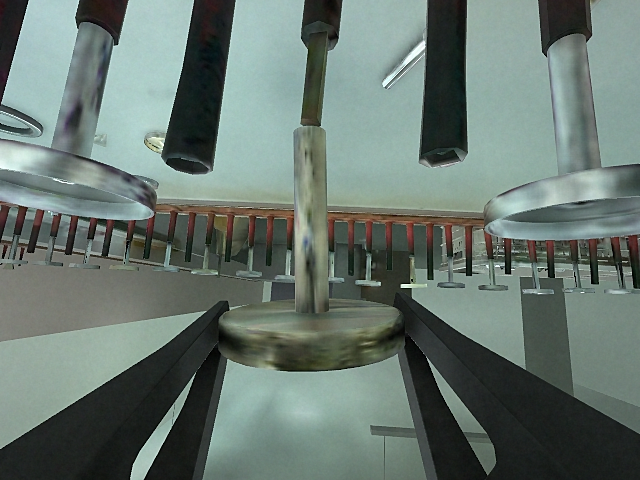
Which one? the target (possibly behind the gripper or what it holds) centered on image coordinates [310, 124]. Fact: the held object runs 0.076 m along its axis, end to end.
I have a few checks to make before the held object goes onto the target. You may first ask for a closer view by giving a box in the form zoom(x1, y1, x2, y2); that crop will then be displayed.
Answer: zoom(270, 70, 410, 210)
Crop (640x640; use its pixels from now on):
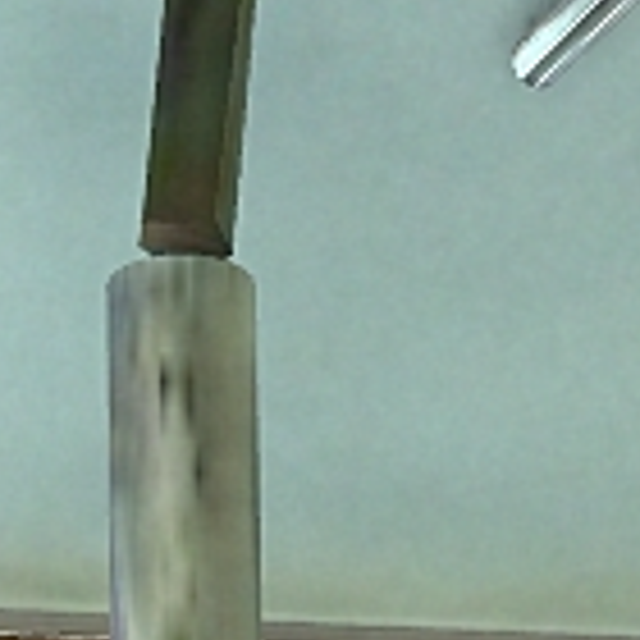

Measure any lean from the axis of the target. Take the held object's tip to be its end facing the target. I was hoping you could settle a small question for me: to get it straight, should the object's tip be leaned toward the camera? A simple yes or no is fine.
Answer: No

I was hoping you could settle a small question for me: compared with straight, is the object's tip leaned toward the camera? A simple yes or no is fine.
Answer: Yes

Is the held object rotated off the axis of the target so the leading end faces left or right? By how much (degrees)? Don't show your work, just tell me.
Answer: Left, 4°

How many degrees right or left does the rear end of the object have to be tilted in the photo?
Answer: 4° left.

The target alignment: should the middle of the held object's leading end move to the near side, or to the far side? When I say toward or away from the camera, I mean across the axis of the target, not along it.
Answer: Far side

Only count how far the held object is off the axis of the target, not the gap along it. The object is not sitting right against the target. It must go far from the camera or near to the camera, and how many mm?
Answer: Far from the camera, by 3.7 mm.
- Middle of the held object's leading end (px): x=181, y=288
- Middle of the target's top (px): x=186, y=250
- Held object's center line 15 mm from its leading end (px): x=184, y=465
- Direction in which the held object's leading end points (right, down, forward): [-0.02, -1.00, 0.06]
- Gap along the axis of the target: 5.7 mm
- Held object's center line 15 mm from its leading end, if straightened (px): x=170, y=457
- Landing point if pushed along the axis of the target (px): x=185, y=225
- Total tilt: 8°
